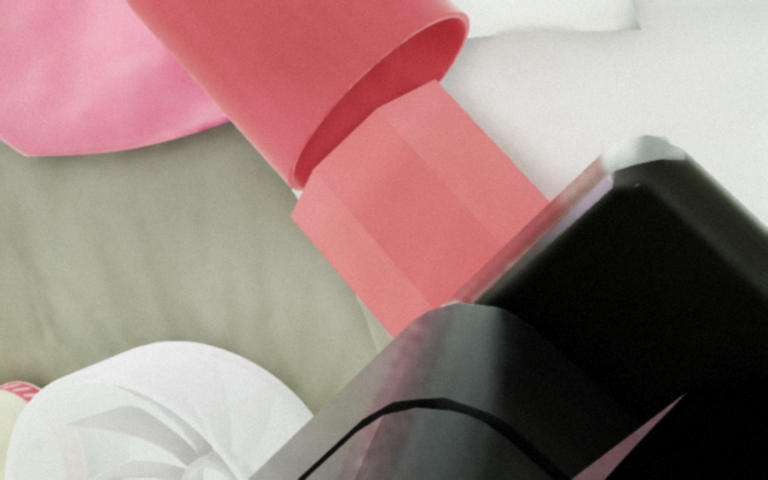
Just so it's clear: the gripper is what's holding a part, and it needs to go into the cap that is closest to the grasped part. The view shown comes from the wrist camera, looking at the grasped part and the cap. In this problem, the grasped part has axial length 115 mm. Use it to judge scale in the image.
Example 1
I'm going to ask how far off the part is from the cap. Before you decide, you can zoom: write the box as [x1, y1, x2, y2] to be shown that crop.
[60, 0, 520, 460]
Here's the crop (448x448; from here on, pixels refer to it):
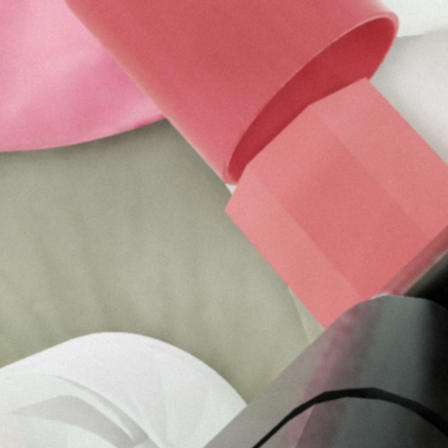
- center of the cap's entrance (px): (312, 103)
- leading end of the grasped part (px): (303, 151)
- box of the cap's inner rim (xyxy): [229, 18, 394, 181]
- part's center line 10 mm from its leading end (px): (349, 202)
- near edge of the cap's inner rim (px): (291, 77)

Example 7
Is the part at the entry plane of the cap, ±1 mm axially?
no
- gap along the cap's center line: 4.3 mm
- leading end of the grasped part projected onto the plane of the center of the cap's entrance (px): (283, 129)
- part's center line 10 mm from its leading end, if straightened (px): (351, 201)

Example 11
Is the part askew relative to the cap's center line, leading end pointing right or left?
right

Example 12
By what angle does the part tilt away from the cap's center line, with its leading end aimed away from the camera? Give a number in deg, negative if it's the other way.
3

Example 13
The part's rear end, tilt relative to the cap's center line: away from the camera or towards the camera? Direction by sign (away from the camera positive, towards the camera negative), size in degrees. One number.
-3
